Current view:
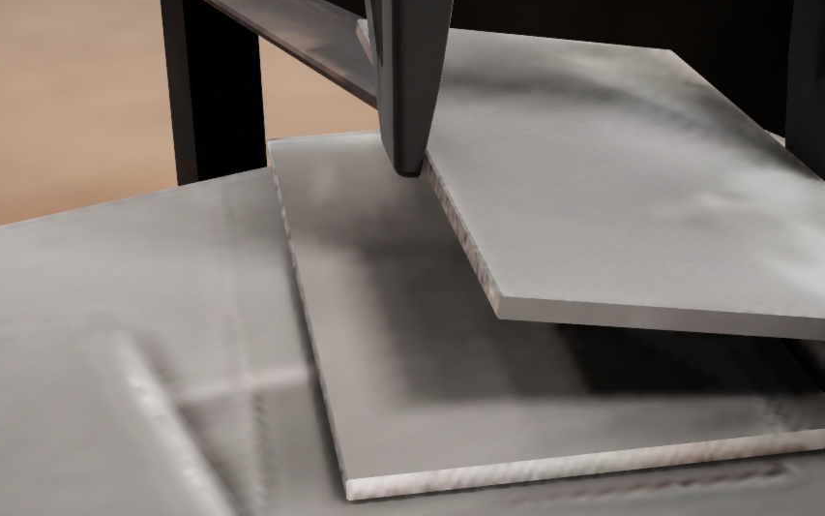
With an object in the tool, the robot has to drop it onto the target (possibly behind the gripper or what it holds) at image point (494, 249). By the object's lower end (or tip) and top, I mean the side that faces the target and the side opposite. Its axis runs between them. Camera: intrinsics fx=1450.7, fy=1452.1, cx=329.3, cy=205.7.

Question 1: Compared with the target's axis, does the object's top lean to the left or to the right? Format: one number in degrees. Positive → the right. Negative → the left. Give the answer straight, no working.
+10

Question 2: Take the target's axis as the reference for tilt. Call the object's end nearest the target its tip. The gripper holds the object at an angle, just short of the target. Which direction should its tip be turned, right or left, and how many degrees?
Right, 10 degrees

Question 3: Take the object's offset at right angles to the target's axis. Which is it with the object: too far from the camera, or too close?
Too far from the camera, 5.1 mm.

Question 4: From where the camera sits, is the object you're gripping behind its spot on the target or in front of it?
Behind

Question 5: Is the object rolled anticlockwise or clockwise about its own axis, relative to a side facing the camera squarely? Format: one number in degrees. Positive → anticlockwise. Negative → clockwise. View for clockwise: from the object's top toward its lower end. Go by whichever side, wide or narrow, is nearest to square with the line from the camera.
+21

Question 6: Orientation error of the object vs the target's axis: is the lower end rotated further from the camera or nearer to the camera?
Nearer
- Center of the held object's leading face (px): (605, 158)
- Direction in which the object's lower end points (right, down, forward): [-0.13, 0.92, 0.37]
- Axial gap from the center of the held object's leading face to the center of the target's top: 13.1 mm
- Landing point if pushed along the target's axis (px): (602, 237)
